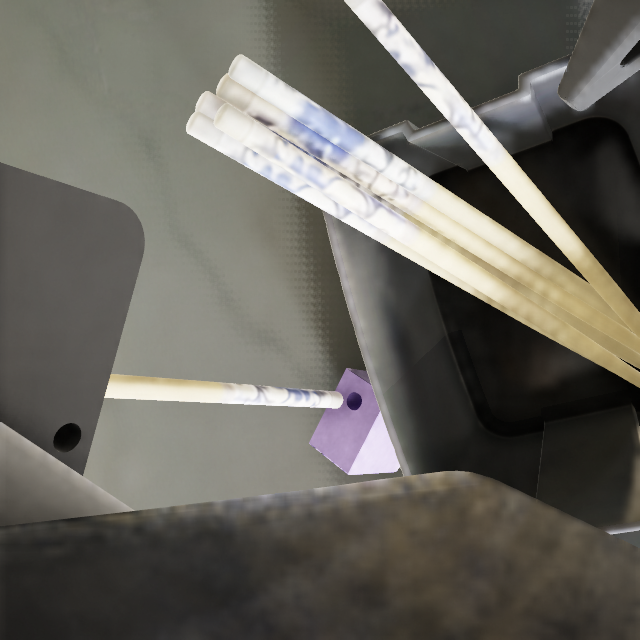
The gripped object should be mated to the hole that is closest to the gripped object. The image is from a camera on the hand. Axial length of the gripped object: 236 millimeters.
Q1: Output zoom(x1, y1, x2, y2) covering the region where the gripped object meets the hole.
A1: zoom(290, 350, 390, 450)
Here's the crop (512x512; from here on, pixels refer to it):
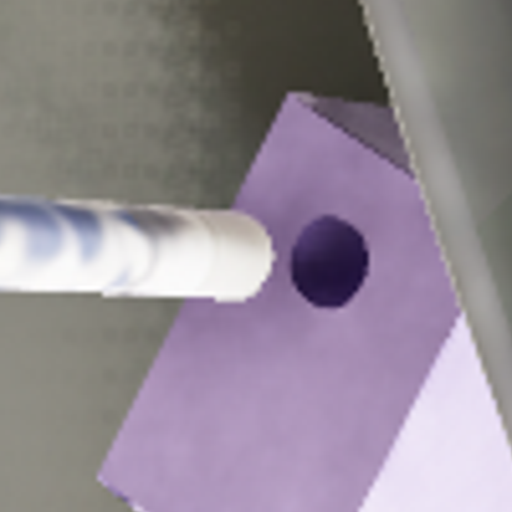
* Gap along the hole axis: 2.4 mm
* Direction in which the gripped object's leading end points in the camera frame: [0.59, 0.13, 0.80]
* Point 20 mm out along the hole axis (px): (197, 250)
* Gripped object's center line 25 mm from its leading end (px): (69, 245)
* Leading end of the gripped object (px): (243, 256)
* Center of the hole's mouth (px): (328, 262)
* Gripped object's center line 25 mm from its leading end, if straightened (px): (72, 240)

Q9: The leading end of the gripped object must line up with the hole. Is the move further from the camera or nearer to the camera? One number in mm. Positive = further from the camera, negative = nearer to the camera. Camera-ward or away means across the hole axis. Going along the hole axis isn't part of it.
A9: -7.4

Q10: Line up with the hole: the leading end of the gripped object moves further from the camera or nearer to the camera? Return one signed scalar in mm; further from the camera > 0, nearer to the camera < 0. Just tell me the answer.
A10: -7.4
